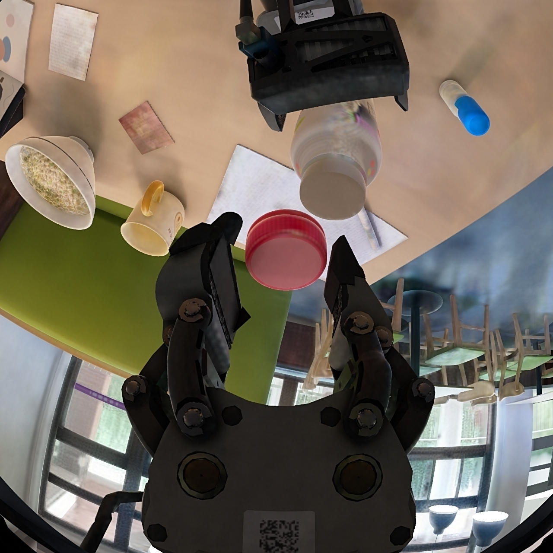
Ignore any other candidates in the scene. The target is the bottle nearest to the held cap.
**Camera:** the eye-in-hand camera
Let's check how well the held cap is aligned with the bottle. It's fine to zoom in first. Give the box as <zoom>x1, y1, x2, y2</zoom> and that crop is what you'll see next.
<zoom>190, 100, 400, 310</zoom>
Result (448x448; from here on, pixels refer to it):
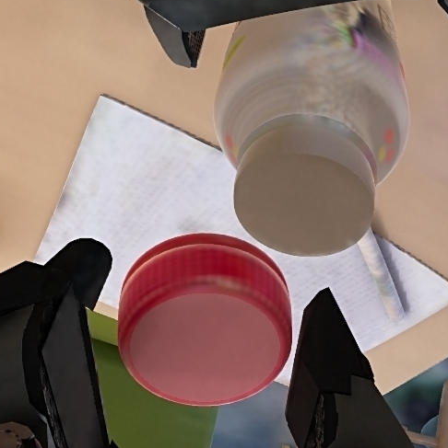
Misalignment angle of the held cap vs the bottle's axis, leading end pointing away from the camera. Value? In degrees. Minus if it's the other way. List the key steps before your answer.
If it were straight, the held cap would be seen about 53° from end-on
It's seen about 39° from end-on
Its rear end leans 53 - 39 = 14° closer to the camera, so its leading end points farther from the camera
Answer: 14
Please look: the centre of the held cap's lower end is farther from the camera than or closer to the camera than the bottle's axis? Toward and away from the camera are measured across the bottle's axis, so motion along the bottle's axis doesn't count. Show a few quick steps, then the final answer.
Leading end at [204, 303], bottle at [303, 209]
Gap along the axis ≈ 29.2 mm
Pushed straight on, it lands at [223, 220]
Its miss has a component of 24.5 px farther from the camera
Scale that way ≈ 2.64 px/mm
Offset = 24.5 / 2.64 = 9.3 mm
Answer: Farther
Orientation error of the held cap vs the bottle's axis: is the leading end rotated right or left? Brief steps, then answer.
Leading end at [204, 303]
10 mm back along its center line: [204, 329]
If it were straight, that would be at [197, 336]
The difference has a component of 7.0 px right
At about 4.25 px/mm, that's 7.0 / 4.25 = 1.6 mm
Its rear end leans asin(1.6 / 10) = 9° that way, so its leading end points left
Answer: Left
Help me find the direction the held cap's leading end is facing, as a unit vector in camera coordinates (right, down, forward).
[0.02, -0.72, 0.69]
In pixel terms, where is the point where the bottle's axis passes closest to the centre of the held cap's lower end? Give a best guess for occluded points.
[294, 294]
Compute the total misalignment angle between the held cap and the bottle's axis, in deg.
17°
